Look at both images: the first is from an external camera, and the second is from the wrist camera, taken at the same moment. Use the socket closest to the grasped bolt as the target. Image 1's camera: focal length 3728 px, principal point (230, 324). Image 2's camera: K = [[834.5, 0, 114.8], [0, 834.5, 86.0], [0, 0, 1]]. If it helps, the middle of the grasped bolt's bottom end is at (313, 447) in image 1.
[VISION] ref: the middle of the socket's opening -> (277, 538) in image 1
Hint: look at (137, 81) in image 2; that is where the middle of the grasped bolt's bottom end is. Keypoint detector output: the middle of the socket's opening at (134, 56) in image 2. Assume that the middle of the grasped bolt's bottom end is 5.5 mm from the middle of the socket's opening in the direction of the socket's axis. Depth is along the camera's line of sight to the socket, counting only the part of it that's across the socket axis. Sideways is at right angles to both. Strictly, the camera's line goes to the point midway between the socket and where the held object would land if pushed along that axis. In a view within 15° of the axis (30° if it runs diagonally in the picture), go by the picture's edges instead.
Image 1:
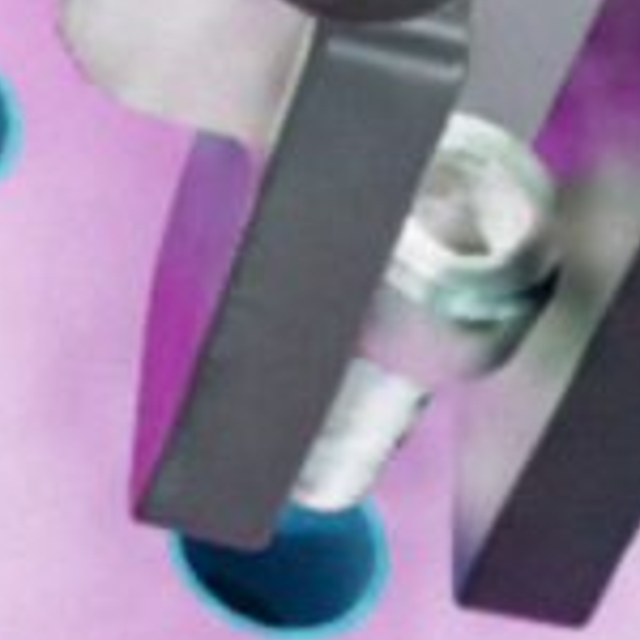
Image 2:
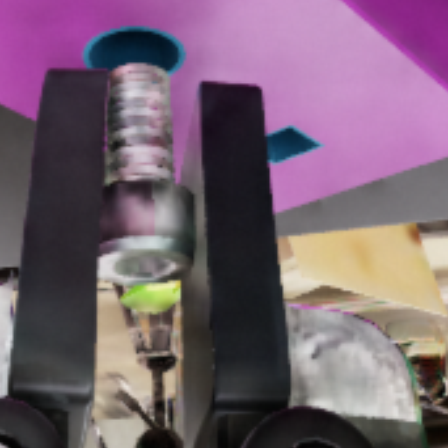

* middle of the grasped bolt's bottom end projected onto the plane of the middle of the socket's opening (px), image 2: (136, 44)
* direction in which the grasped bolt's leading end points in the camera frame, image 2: [-0.01, -0.85, 0.53]
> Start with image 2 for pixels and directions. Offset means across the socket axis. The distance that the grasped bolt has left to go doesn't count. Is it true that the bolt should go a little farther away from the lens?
Yes
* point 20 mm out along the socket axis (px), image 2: (136, 200)
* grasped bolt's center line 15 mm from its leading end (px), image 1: (406, 296)
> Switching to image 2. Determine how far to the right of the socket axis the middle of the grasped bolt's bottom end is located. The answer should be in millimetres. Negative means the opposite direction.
0.4
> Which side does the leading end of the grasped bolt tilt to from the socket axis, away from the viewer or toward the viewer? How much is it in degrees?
0.3° away
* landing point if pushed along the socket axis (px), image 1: (283, 498)
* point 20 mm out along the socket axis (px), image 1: (394, 343)
